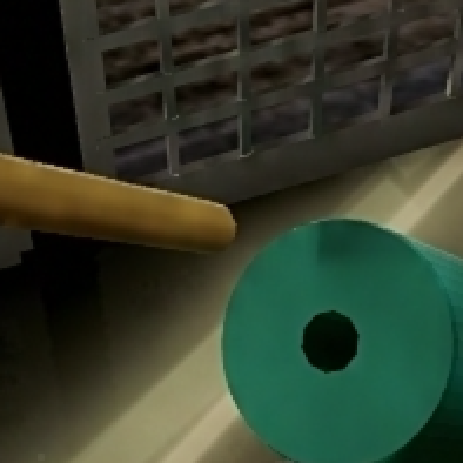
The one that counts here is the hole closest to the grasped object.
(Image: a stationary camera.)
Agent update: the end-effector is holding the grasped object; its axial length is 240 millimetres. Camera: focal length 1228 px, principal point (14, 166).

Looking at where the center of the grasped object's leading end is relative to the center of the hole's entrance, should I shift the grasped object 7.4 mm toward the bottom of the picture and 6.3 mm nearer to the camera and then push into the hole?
No. Swing the grasped object's tail end 4.4 degrees toward the top of the picture and 2.8 degrees nearer to the camera, pivoting on its leading end. Then make that move, and slide it straight in.
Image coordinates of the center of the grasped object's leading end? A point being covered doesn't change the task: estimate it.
(220, 229)
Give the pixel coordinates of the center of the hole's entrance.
(329, 341)
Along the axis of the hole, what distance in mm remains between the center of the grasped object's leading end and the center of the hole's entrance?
14.3 mm
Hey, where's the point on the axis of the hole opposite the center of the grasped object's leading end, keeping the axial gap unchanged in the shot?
(257, 325)
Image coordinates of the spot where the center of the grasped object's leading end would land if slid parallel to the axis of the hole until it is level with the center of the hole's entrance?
(293, 253)
